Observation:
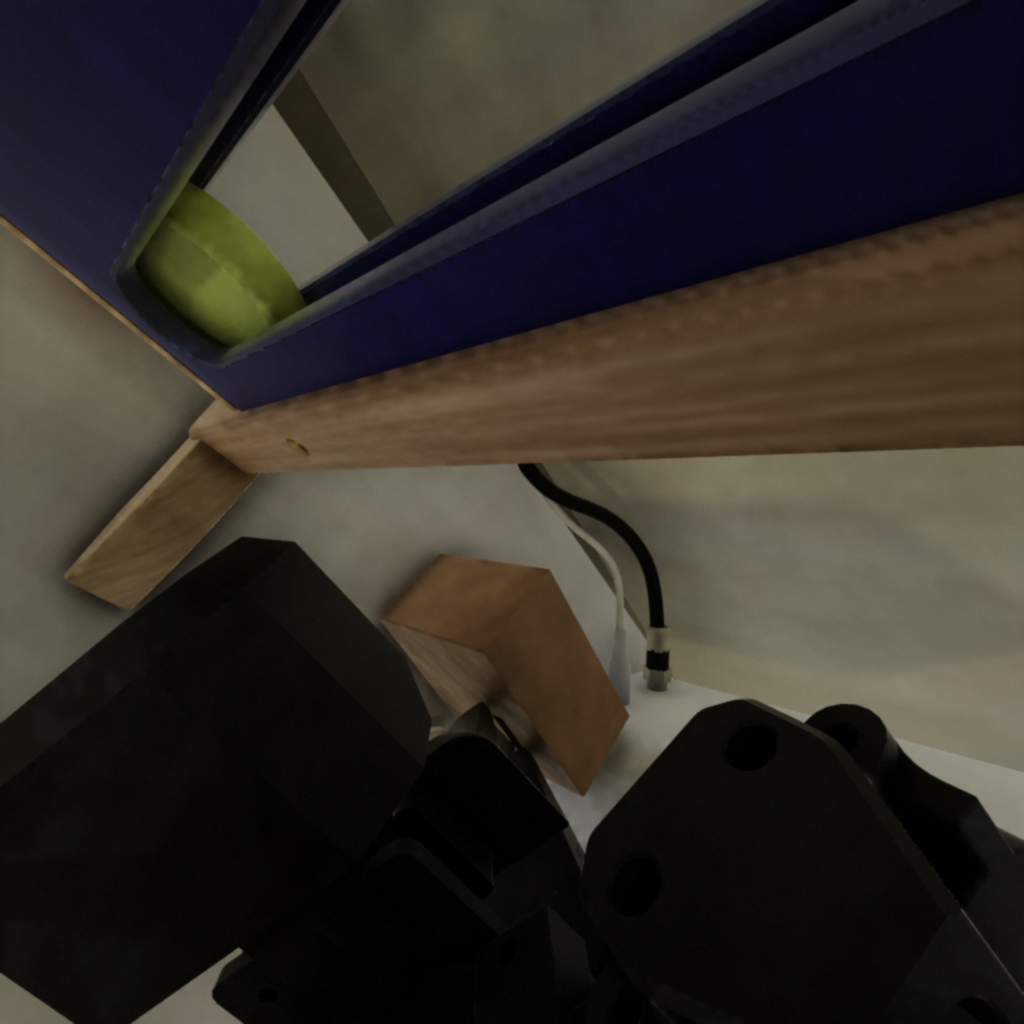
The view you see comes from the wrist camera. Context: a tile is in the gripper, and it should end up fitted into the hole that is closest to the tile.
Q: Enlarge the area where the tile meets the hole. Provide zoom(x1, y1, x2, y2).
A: zoom(450, 670, 560, 780)
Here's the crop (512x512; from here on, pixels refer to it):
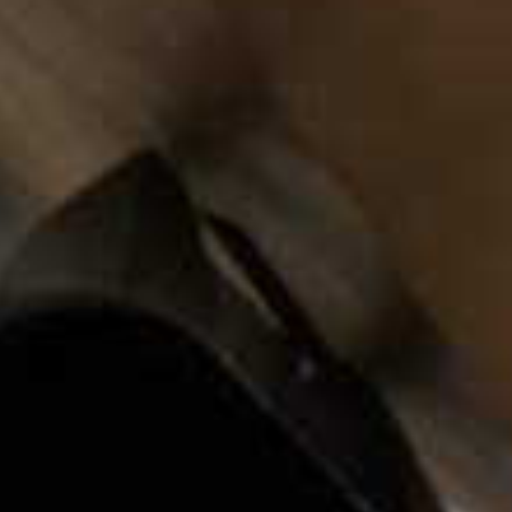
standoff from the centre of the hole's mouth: 1.2 mm
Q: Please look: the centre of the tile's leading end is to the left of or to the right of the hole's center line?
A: left
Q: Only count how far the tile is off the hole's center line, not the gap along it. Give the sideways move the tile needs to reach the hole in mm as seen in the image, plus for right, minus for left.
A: +5.0 mm
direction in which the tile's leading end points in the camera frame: [0.60, -0.64, 0.48]
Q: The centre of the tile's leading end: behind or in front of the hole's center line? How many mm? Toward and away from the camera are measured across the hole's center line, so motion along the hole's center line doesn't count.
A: 0.6 mm in front
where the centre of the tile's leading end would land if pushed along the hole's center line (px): (224, 254)
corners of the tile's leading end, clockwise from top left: (114, 173), (142, 182), (313, 364), (282, 351)
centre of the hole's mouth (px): (279, 300)
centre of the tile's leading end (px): (214, 268)
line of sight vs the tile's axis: 79°
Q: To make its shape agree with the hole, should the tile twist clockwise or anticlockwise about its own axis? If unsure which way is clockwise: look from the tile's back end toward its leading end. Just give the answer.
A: clockwise
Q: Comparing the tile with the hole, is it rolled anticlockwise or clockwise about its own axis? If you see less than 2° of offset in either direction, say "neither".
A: anticlockwise
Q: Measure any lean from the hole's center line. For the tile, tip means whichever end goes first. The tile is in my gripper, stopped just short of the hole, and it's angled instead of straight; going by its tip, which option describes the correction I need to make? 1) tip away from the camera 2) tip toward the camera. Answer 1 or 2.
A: 1
